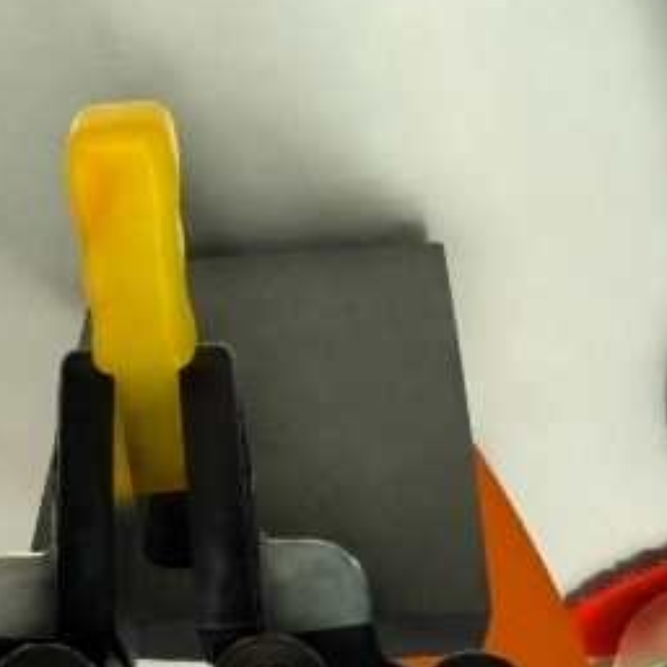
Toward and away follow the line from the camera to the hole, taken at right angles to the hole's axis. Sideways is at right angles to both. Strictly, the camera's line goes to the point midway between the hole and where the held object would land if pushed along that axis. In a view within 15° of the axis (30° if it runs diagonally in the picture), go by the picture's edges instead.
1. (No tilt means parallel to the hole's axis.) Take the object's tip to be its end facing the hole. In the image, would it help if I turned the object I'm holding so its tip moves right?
Yes
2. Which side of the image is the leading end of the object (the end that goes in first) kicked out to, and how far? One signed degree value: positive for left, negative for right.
10°
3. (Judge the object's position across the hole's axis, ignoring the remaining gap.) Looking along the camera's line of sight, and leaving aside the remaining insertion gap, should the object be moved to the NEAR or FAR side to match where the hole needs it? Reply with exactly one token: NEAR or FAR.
NEAR
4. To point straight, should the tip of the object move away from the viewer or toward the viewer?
away
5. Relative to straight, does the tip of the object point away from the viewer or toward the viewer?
toward
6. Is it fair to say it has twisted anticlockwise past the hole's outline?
Yes
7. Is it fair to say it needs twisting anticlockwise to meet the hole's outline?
No
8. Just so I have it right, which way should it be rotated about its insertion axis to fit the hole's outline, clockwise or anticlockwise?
Clockwise
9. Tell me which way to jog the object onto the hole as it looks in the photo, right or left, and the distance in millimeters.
Right, 2 millimeters
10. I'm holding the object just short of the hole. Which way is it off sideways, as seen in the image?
Left.
